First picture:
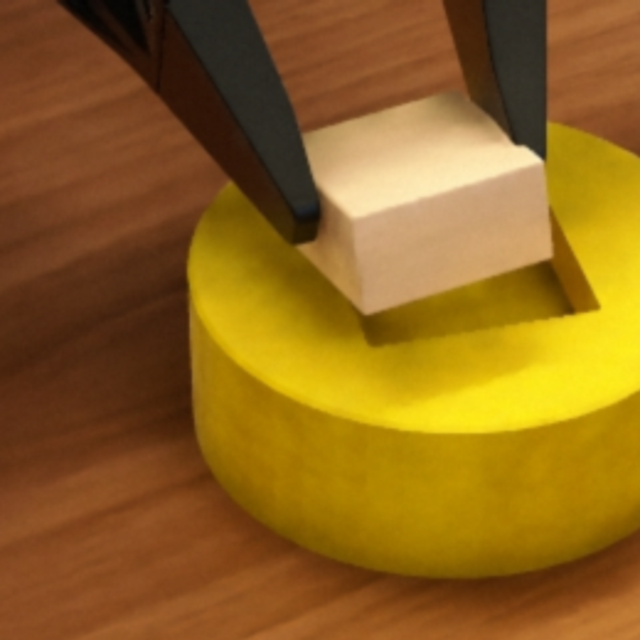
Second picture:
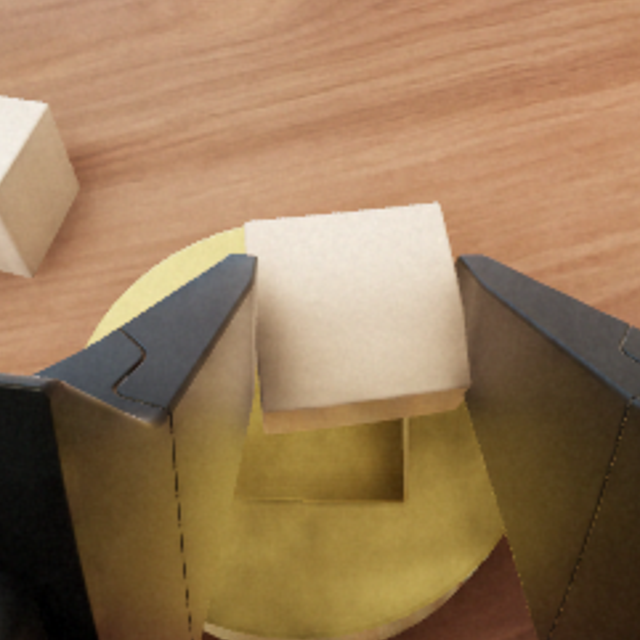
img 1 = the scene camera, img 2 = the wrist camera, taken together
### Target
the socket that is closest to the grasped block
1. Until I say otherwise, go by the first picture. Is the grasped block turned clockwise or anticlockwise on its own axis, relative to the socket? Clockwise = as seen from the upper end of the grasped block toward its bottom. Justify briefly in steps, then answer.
Across its bottom, its midline runs from [323, 277] to [511, 220]
Matched to the socket, that would run from [318, 270] to [517, 226]
So it's rolled about 9° anticlockwise
=> Anticlockwise
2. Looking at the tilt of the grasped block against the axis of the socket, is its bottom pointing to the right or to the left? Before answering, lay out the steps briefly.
Bottom at [418, 248]
10 mm back along its center line: [410, 184]
If it were straight, that would be at [418, 190]
The difference has a component of 8.5 px to the left
At about 7.23 px/mm, that's 8.5 / 7.23 = 1.2 mm
Its upper end leans asin(1.2 / 10) = 7° that way, so its bottom points to the right
=> Right
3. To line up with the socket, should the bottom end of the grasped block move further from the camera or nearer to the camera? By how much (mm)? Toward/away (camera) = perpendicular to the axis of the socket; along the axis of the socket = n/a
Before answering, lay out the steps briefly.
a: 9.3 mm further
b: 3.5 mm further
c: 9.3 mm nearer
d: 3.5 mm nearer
The first picture: bottom at [418, 248], socket at [454, 259]
The second picture: bottom at [349, 336], socket at [299, 402]
Let g be the gap along the axis, d the offset away from the first picture's camera, and s the offset to the right in the first picture
s ≈ -5.1 mm
In the first picture it looks 1.4 mm out along the axis: 0.8 g + 0.61 d = 1.4
In the second picture it looks 9.5 mm out along the axis: 0.41 g - 0.84 d + 0.37 s = 9.5
Solving: g = 8.8 mm, d = -9.3 mm
=> a
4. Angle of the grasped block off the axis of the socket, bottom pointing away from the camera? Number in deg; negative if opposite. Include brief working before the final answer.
Bottom at [418, 248]
10 mm back along its center line: [410, 184]
If it were straight, that would be at [418, 190]
The difference has a component of 6.9 px further from the camera
At about 4.27 px/mm, that's 6.9 / 4.27 = 1.6 mm
Its upper end leans asin(1.6 / 10) = 9° that way, so its bottom points nearer to the camera
=> -9
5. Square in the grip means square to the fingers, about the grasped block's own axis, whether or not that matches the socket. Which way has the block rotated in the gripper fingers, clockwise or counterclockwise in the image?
Counterclockwise
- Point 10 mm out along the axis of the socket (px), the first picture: [455, 202]
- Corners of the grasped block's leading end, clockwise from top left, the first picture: [284, 238], [468, 182], [555, 259], [364, 318]
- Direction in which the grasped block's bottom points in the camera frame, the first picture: [0.10, 0.86, 0.50]
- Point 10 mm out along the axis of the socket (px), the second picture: [297, 375]
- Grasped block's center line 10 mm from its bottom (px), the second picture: [354, 315]
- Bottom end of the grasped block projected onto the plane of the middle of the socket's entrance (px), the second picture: [348, 362]
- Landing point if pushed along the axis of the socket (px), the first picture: [417, 298]
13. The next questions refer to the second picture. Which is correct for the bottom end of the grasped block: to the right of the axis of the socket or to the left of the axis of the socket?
Right
